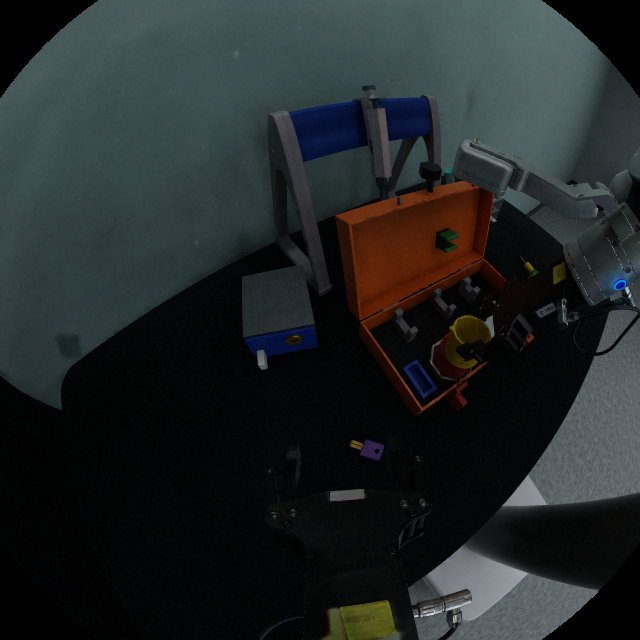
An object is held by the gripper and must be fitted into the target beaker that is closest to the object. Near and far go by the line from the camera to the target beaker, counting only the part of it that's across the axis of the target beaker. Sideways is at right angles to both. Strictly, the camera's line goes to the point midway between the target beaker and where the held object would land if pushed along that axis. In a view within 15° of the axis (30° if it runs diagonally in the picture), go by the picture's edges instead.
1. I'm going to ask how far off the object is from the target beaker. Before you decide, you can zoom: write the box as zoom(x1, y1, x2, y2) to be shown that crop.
zoom(400, 310, 500, 410)
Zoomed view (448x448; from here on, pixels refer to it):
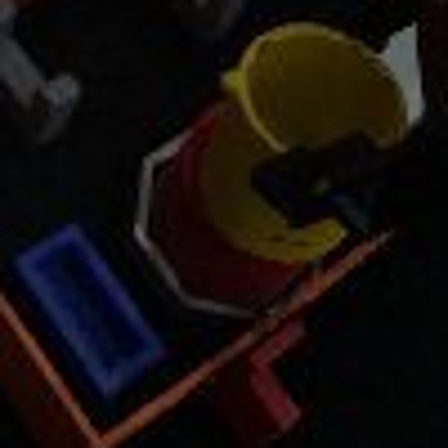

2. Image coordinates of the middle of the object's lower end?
[277, 188]

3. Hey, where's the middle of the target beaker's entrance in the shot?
[269, 176]

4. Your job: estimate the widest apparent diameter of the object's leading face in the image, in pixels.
164 px

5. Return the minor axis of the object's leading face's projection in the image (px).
133 px

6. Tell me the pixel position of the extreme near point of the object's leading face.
[231, 242]

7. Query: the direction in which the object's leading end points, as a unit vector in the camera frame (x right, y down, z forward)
[0.12, 0.64, 0.76]

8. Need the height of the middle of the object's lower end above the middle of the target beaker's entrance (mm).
14.7 mm

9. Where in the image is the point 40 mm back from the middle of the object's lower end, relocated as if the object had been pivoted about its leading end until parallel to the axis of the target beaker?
[335, 119]

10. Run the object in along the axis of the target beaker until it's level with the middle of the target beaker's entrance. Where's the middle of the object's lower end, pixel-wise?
[258, 210]

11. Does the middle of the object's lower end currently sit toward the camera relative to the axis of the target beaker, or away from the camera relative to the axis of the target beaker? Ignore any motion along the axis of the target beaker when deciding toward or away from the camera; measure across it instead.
Toward

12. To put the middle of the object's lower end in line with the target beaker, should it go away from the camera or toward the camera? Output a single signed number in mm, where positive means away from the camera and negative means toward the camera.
11.9

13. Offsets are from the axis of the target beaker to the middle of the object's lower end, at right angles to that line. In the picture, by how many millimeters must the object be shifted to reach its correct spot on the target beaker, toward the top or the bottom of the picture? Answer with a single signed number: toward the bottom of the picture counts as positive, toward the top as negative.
-4.2 mm

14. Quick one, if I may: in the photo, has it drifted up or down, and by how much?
Down, 4.2 mm
